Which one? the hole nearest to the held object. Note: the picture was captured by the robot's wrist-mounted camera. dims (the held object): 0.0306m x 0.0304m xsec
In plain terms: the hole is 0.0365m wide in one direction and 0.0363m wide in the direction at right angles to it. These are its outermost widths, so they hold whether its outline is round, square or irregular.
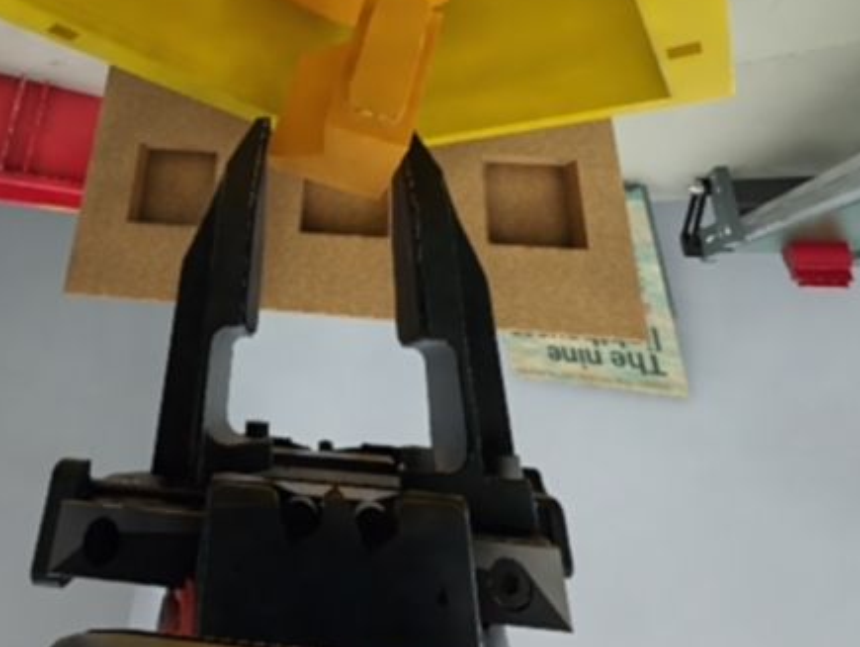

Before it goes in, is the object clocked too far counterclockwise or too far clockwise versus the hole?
clockwise

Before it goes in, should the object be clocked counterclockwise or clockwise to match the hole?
counterclockwise

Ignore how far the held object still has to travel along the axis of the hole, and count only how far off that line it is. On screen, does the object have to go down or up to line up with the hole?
Down

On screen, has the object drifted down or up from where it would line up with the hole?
Up

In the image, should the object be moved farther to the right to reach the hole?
Yes

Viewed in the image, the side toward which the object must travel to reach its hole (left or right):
Right

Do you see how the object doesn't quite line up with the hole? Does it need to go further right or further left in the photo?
It needs to go further right.

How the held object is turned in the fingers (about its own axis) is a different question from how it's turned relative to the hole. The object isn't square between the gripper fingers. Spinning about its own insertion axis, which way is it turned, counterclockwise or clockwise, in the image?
clockwise
